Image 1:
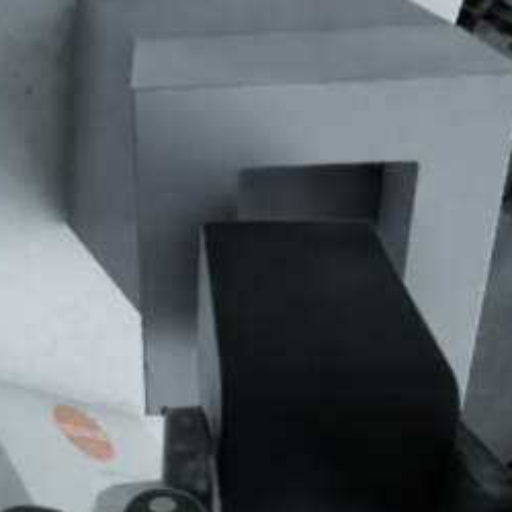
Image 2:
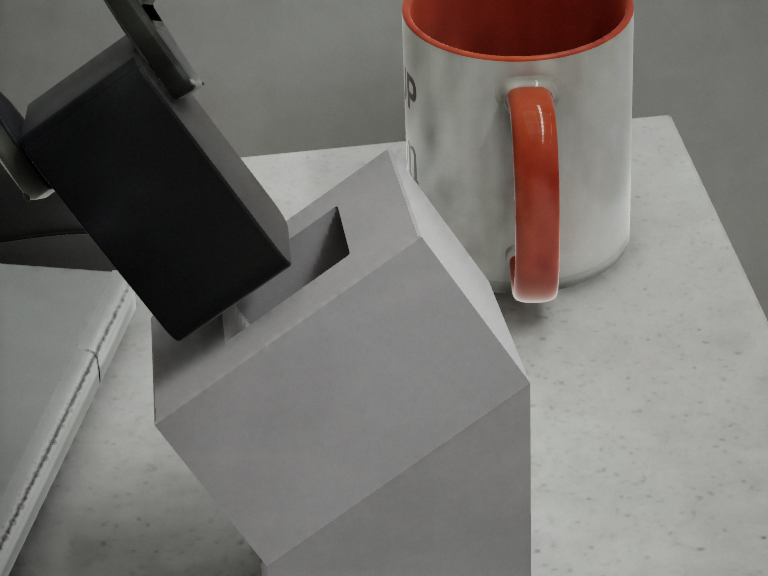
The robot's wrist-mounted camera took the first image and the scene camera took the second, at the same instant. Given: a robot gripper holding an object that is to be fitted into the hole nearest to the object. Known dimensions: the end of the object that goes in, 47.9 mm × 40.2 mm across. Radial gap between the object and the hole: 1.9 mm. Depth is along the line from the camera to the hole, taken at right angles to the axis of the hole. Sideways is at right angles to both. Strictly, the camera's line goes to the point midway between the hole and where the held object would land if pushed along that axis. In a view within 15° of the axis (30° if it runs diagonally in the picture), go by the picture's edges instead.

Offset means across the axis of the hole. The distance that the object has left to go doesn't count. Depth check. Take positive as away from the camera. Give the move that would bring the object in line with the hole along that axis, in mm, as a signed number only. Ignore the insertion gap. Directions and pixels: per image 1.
-2
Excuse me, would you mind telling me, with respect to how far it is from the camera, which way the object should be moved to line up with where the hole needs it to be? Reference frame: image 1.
Nearer the camera
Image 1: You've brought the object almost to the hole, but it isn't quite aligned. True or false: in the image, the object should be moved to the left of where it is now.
False
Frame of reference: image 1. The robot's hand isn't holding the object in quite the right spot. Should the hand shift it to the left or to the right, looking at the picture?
It should shift it to the right.
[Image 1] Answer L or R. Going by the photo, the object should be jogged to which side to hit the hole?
R
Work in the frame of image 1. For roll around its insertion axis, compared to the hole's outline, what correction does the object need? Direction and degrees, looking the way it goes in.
Counterclockwise 1.9°
